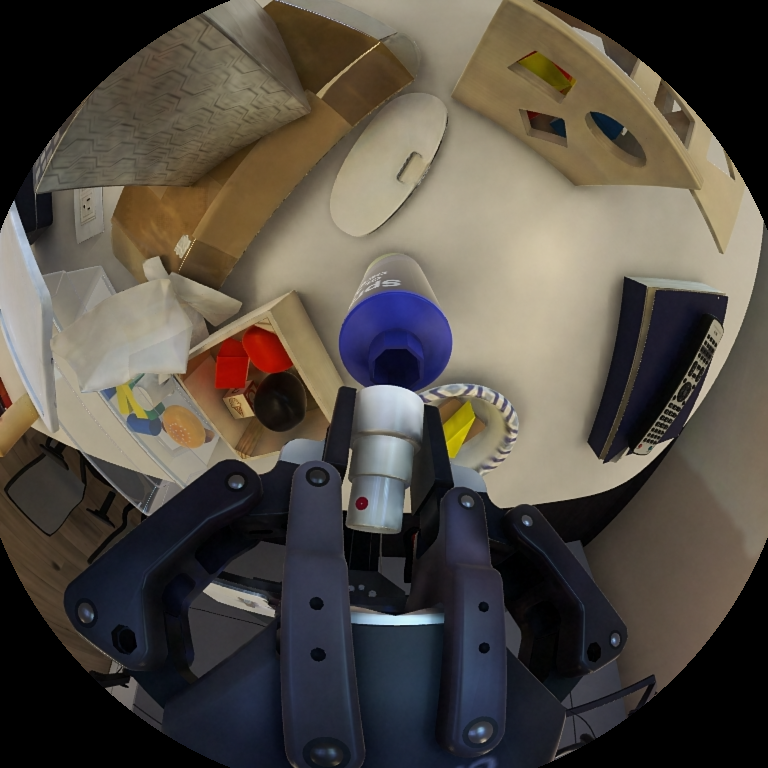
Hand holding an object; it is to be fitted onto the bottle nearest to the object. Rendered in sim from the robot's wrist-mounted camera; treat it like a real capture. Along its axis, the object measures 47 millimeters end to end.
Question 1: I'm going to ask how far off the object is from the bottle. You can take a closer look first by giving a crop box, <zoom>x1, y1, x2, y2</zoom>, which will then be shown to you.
<zoom>300, 300, 560, 560</zoom>
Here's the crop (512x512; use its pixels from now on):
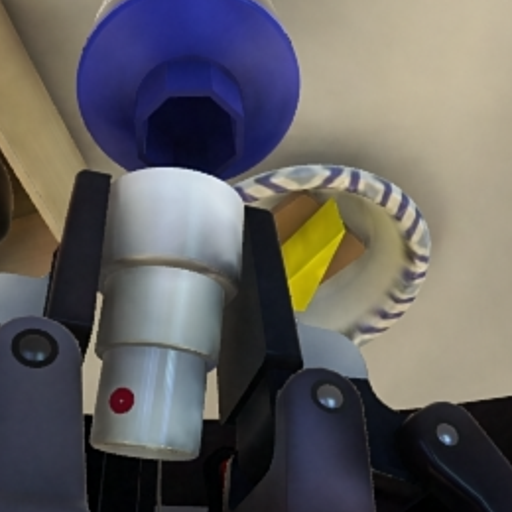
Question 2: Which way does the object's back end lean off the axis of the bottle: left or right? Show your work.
Leading end at [173, 206]
30 mm back along its center line: [157, 356]
If it were straight, that would be at [171, 323]
The difference has a component of 14.8 px left
At about 6.22 px/mm, that's 14.8 / 6.22 = 2.4 mm
Its back end leans asin(2.4 / 30) = 5° that way, so its leading end points right
=> left
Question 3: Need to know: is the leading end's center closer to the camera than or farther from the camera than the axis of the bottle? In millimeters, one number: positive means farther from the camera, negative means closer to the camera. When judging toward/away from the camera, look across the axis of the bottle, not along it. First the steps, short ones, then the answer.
Leading end at [173, 206], bottle at [190, 138]
Gap along the axis ≈ 6.7 mm
Pushed straight on, it lands at [174, 187]
Its miss has a component of 48.5 px farther from the camera
Scale that way ≈ 4.27 px/mm
Offset = 48.5 / 4.27 = 11.4 mm
=> 11.4
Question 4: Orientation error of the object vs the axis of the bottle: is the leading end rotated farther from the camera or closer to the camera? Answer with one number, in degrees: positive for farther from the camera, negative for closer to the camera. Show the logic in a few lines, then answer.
If it were straight, the object would be seen about 37° from end-on
It's seen about 59° from end-on
Its back end leans 59 - 37 = 22° farther from the camera, so its leading end points closer to the camera
=> -22
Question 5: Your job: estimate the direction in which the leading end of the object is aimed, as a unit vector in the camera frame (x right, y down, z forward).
[0.10, -0.81, 0.58]
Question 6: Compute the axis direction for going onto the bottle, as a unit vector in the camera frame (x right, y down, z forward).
[0.03, -0.54, 0.84]
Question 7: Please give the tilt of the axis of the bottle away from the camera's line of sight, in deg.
30
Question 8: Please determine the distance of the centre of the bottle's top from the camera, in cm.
10.8 cm
